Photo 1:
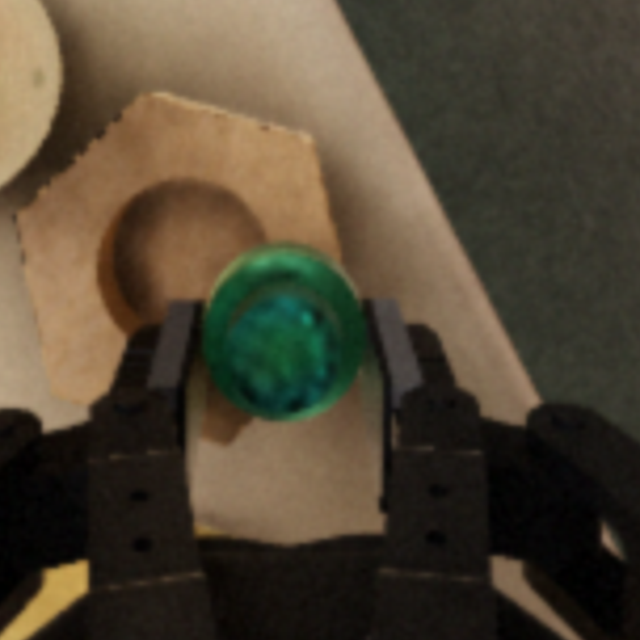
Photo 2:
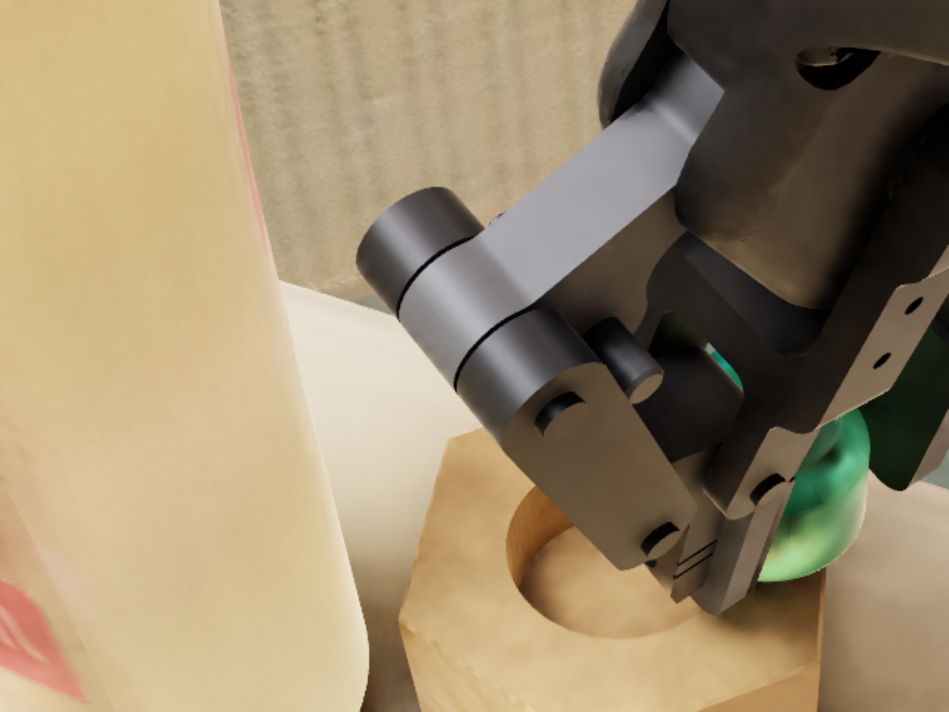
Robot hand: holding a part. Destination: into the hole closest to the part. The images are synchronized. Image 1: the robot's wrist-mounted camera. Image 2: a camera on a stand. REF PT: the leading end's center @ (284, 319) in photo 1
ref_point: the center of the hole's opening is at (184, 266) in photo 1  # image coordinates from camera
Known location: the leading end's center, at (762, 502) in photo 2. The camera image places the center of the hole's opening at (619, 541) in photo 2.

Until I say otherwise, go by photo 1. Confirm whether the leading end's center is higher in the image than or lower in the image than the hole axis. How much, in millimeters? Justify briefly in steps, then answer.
Leading end at (284, 319), hole at (184, 266)
Gap along the axis ≈ 2.8 mm
Pushed straight in, it lands at (284, 316)
Its miss has a component of 49.8 px toward the bottom of the picture
Scale that way ≈ 4.95 px/mm
Offset = 49.8 / 4.95 = 10.1 mm
Answer: Lower, 10.1 mm
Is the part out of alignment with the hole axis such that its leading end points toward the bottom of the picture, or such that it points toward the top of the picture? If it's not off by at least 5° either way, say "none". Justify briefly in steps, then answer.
Leading end at (284, 319)
20 mm back along its center line: (283, 343)
If it were straight, that would be at (282, 343)
The difference has a component of 0.4 px toward the bottom of the picture
At about 5.61 px/mm, that's 0.4 / 5.61 = 0.1 mm
Its back end leans asin(0.1 / 20) = 0° that way
Answer: none
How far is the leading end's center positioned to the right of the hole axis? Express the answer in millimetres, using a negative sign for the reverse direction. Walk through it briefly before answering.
Leading end at (284, 319), hole at (184, 266)
Gap along the axis ≈ 2.8 mm
Pushed straight in, it lands at (284, 316)
Its miss has a component of 100.8 px to the right
Scale that way ≈ 4.82 px/mm
Offset = 100.8 / 4.82 = 20.9 mm
Answer: +20.9
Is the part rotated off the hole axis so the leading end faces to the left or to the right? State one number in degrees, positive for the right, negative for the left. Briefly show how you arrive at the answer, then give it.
Leading end at (284, 319)
20 mm back along its center line: (283, 343)
If it were straight, that would be at (282, 343)
The difference has a component of 1.2 px to the right
At about 5.43 px/mm, that's 1.2 / 5.43 = 0.2 mm
Its back end leans asin(0.2 / 20) = 1° that way, so its leading end points to the left
Answer: -1
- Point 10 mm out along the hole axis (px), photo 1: (178, 275)
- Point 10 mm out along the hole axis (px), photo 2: (616, 502)
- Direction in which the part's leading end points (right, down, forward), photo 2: [0.10, 0.68, 0.72]
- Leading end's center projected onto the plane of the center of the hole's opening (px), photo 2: (762, 513)
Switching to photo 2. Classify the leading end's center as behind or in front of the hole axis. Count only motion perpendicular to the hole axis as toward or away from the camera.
Behind
